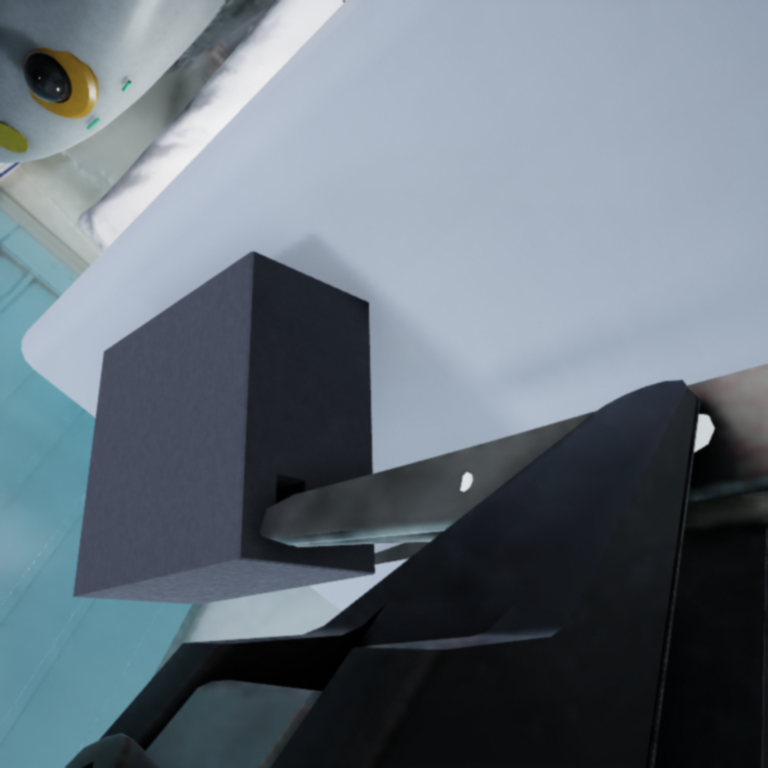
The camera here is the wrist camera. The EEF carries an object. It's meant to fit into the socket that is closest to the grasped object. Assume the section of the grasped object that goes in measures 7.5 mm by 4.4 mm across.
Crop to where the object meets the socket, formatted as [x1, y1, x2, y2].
[100, 390, 400, 690]
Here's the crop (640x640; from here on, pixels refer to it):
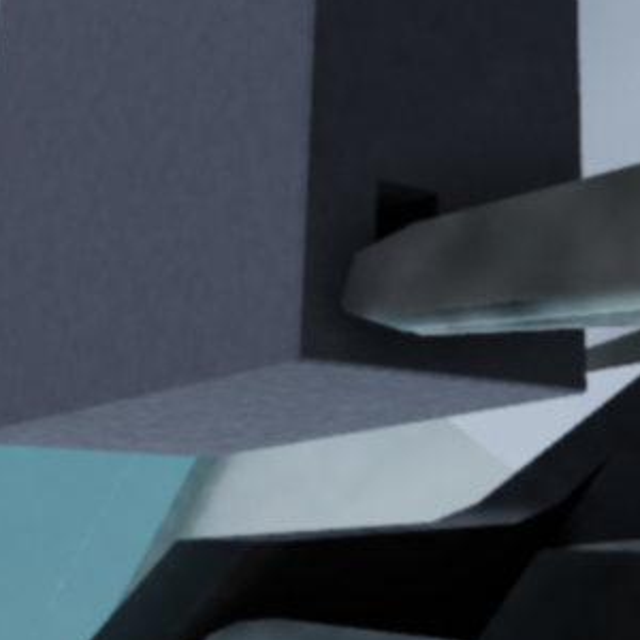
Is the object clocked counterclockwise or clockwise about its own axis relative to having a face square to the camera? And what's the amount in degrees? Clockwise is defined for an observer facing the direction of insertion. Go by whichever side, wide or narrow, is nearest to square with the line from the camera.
clockwise, 27°
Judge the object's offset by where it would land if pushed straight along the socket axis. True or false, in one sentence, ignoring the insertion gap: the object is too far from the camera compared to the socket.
False, it is not too far from the camera.
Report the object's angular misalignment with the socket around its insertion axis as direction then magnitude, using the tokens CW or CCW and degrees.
CW 13
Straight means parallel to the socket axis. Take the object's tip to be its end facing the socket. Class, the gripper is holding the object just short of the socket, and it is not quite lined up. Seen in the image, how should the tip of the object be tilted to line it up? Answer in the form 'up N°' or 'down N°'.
down 3°
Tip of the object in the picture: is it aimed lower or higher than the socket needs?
higher
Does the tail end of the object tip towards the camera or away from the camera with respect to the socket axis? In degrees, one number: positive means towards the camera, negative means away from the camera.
8
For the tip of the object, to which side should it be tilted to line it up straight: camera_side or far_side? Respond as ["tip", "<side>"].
["tip", "camera_side"]
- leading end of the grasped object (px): (363, 288)
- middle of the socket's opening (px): (406, 246)
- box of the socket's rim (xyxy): [373, 179, 437, 310]
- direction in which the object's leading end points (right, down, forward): [-0.62, 0.22, 0.75]
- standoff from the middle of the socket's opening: 1.7 mm
